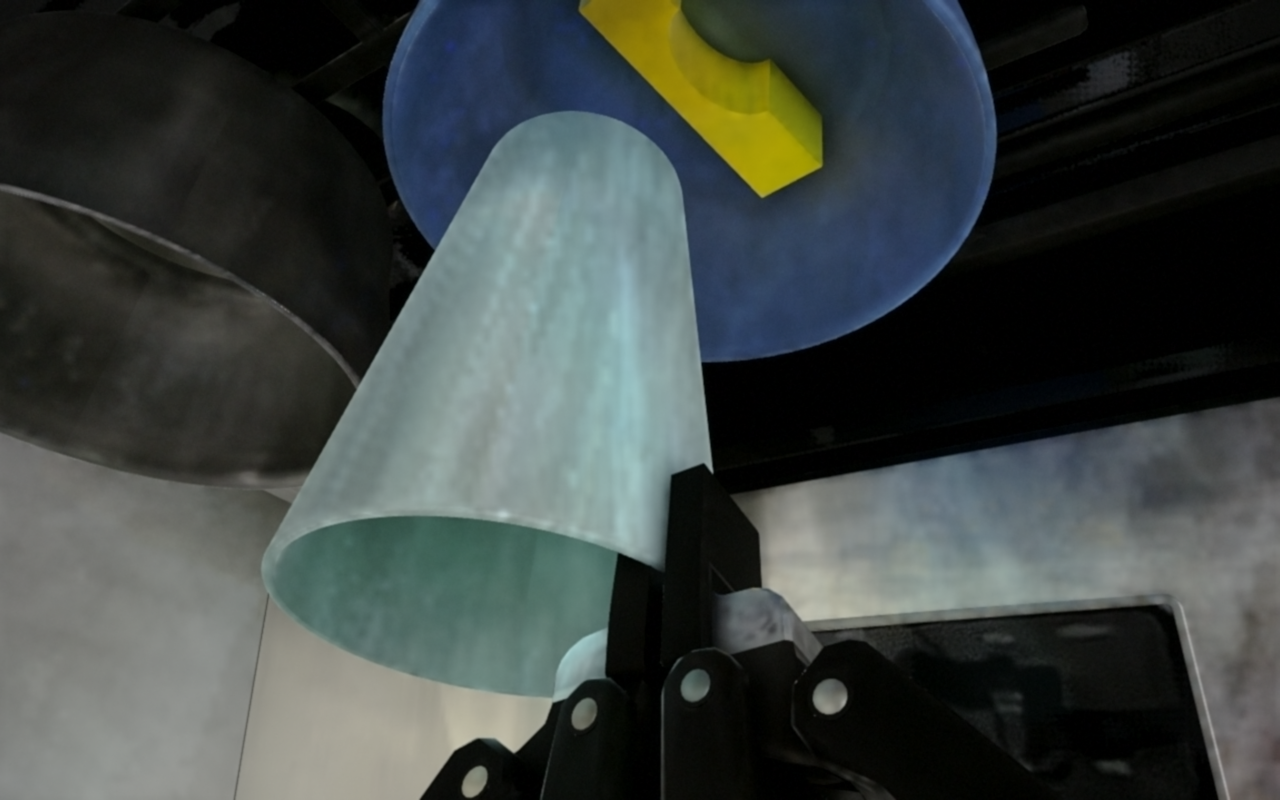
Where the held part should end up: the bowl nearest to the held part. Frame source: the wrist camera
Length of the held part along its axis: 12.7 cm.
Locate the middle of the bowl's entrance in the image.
(679, 197)

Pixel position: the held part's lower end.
(584, 191)

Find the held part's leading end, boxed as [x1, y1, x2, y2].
[488, 107, 680, 262]

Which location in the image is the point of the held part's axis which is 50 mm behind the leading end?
(558, 324)

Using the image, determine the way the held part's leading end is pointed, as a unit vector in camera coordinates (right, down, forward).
[0.09, -0.80, 0.59]

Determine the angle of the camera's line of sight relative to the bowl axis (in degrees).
45.5°

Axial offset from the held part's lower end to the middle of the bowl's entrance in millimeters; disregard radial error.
4 mm

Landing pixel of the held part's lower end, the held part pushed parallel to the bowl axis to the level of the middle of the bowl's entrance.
(586, 182)

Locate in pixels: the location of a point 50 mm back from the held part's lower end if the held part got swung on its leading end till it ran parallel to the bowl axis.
(560, 336)

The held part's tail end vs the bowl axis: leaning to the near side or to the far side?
near side

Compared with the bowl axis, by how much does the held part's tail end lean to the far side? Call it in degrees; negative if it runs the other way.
-5.6

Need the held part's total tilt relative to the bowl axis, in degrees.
5.7°
